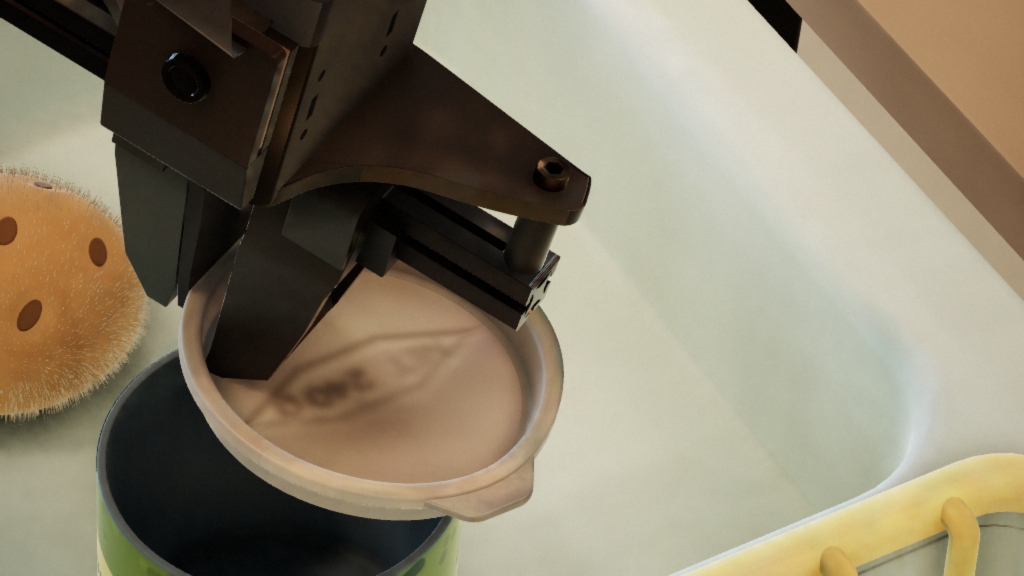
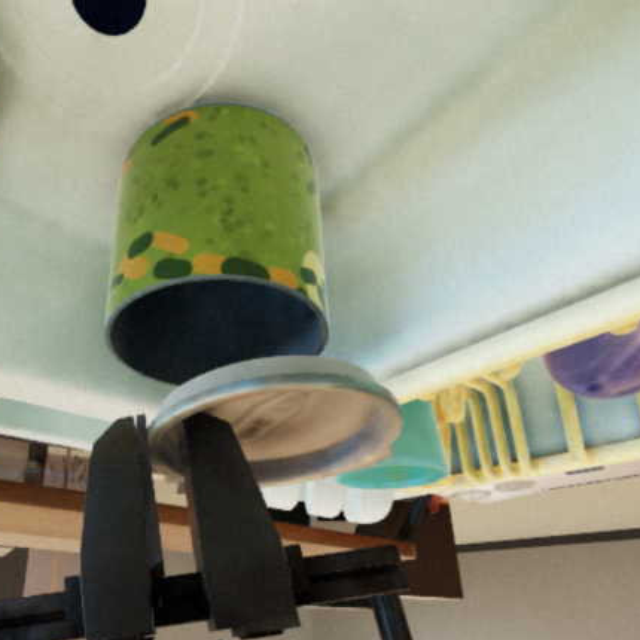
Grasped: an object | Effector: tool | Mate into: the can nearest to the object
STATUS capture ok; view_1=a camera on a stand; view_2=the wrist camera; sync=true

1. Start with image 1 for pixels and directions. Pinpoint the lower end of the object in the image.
(365,390)
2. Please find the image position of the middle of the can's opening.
(281,459)
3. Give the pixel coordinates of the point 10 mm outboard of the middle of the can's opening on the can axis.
(283,420)
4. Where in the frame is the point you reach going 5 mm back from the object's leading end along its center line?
(370,369)
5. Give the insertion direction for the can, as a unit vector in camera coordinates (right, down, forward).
[-0.07, 0.70, 0.72]
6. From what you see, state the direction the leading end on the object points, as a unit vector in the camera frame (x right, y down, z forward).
[-0.19, 0.71, 0.68]
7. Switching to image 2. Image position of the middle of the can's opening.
(214,345)
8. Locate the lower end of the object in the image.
(266,416)
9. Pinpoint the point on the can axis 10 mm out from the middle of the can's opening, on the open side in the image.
(214,376)
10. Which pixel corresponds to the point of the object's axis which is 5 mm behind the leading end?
(268,433)
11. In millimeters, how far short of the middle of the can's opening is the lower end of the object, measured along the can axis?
22.7 mm
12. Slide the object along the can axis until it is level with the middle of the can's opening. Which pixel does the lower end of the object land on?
(264,341)
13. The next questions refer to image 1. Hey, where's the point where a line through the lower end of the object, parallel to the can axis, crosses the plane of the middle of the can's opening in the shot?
(359,480)
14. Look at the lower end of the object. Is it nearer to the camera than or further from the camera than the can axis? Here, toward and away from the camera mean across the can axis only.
Nearer
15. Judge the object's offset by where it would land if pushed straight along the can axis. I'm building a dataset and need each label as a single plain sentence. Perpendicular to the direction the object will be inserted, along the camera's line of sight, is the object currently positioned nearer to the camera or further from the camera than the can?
It is positioned nearer to the camera.
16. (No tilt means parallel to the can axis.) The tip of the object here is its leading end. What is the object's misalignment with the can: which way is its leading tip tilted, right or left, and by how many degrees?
Left, 7 degrees
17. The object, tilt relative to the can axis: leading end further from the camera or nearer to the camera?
Nearer
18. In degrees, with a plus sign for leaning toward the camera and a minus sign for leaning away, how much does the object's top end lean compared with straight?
-2°
